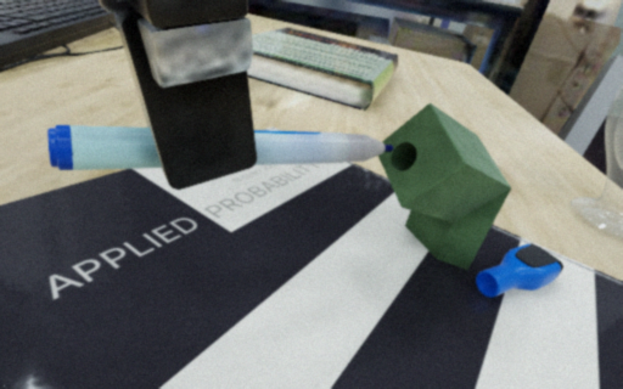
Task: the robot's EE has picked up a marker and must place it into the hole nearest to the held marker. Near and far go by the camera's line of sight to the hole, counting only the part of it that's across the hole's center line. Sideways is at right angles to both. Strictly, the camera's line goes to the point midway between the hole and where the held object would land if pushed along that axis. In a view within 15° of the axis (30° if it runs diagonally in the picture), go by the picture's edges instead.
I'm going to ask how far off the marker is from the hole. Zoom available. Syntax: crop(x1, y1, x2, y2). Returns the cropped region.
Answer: crop(290, 80, 440, 230)
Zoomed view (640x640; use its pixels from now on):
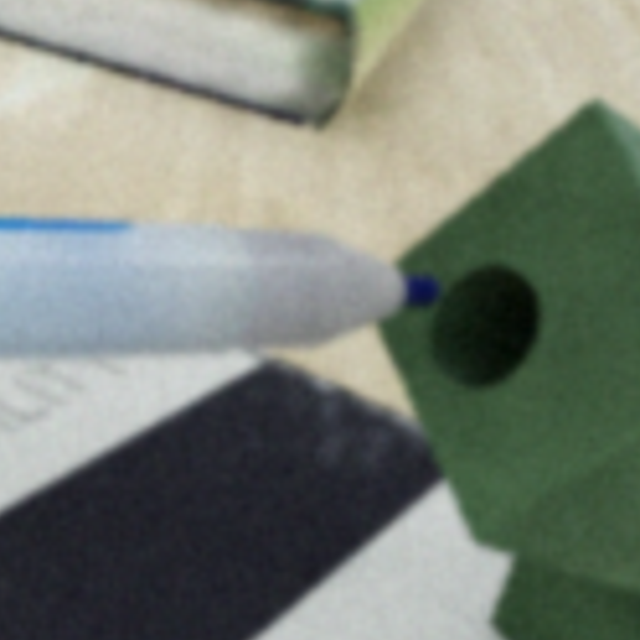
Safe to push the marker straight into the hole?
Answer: No. Swing the marker's back end 17° up in the image and 5° towards the camera, pivoting on its leading end. Move the marker 1.0 mm down in the image and 2.4 mm away from the camera. Then push it straight in.
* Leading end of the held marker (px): [435, 291]
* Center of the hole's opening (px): [483, 326]
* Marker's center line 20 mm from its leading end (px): [239, 290]
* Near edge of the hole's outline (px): [531, 349]
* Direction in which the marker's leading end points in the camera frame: [0.84, -0.06, 0.54]
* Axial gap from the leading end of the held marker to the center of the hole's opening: 11.2 mm
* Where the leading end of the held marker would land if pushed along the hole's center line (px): [509, 325]
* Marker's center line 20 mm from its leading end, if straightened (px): [278, 218]
